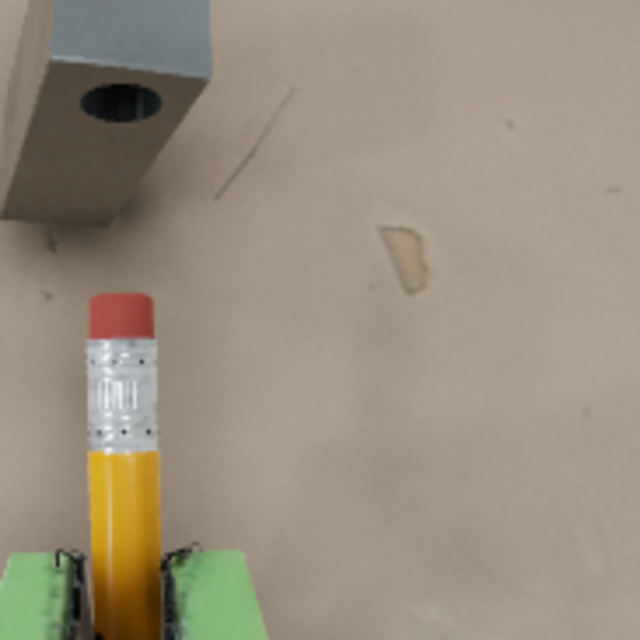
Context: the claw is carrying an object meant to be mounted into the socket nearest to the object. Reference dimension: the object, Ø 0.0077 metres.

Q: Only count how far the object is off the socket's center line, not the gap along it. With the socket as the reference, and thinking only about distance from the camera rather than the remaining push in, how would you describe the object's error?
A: Closer to the camera than the target
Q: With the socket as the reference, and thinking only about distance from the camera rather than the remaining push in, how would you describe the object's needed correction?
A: Further from the camera
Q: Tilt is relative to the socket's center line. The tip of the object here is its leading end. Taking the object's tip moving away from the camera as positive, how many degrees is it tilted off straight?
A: -9°
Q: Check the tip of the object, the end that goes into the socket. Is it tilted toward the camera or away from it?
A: Toward the camera
